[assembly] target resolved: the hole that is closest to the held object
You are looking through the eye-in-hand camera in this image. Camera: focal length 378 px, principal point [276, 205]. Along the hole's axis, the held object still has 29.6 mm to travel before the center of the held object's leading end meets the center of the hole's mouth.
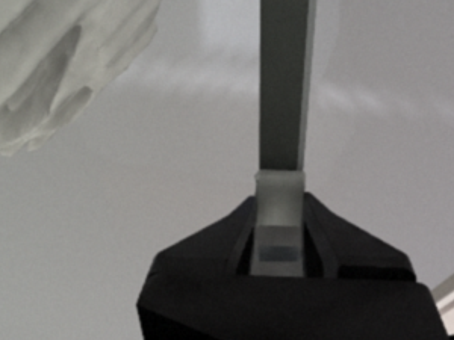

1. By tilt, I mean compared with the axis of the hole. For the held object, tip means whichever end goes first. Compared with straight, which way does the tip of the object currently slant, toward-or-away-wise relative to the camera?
Toward the camera
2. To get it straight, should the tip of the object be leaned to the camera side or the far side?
Lean it 20° to the far side.
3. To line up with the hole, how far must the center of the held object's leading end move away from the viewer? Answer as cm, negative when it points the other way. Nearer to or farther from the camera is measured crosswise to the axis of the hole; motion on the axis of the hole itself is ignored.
0.0
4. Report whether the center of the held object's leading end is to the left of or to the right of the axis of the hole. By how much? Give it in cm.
left, 0.1 cm
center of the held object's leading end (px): [279, 225]
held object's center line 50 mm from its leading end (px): [283, 122]
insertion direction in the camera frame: [-0.03, 0.57, 0.82]
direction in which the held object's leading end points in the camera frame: [-0.03, 0.82, 0.57]
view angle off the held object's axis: 52°
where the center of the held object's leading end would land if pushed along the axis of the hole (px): [277, 254]
